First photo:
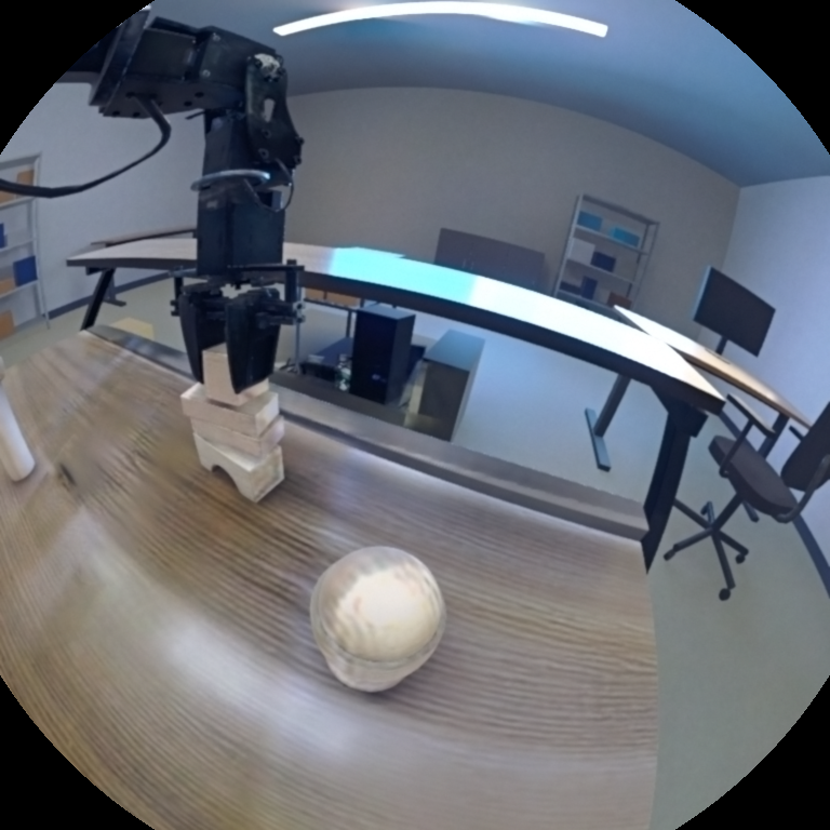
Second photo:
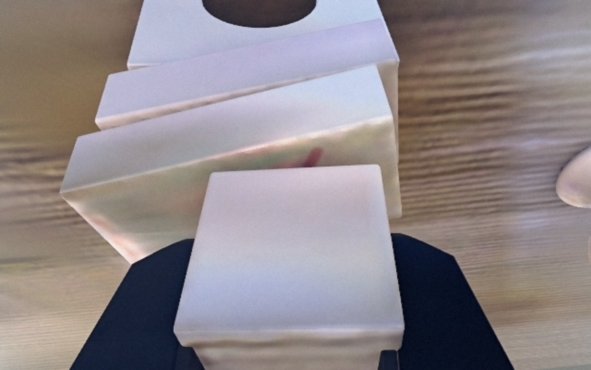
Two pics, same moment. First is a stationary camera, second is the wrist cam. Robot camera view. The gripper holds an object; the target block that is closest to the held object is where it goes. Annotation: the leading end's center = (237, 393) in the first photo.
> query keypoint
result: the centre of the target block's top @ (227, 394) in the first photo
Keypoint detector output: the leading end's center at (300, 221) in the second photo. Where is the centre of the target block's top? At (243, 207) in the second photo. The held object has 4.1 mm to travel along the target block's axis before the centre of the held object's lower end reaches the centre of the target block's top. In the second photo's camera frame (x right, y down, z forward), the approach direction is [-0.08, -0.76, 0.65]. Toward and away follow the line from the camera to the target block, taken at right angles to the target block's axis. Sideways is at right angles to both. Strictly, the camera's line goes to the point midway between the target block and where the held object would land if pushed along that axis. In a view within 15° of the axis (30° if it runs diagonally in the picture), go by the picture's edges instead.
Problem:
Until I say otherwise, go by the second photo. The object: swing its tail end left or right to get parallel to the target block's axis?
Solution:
right
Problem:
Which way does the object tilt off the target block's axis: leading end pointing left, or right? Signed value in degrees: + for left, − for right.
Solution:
-6
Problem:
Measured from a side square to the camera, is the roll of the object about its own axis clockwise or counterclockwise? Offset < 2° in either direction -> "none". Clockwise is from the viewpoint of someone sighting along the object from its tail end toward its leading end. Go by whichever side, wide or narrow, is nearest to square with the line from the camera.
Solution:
counterclockwise
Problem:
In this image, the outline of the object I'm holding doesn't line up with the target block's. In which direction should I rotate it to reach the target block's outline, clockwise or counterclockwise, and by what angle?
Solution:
Counterclockwise, 8°.
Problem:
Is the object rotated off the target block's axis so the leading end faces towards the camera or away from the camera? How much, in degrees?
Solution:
away, 5°
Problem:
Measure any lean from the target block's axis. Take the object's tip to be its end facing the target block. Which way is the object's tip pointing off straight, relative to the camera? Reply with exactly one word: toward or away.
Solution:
away
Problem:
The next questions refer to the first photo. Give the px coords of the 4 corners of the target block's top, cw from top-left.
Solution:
(179, 395), (206, 376), (278, 393), (254, 417)
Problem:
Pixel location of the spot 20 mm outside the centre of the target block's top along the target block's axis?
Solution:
(224, 365)
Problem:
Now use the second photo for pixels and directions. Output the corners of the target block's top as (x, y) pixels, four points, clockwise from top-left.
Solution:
(55, 194), (394, 116), (403, 219), (136, 272)
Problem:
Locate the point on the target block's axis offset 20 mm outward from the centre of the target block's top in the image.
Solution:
(244, 305)
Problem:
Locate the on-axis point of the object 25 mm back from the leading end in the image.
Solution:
(295, 350)
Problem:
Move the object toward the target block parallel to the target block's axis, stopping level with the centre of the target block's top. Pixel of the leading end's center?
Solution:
(298, 204)
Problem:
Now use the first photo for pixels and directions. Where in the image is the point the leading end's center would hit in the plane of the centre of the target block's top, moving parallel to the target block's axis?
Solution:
(238, 399)
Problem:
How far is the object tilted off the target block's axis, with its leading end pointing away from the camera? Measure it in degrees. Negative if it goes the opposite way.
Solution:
-8
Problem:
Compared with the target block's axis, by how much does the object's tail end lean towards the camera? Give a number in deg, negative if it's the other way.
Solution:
-8
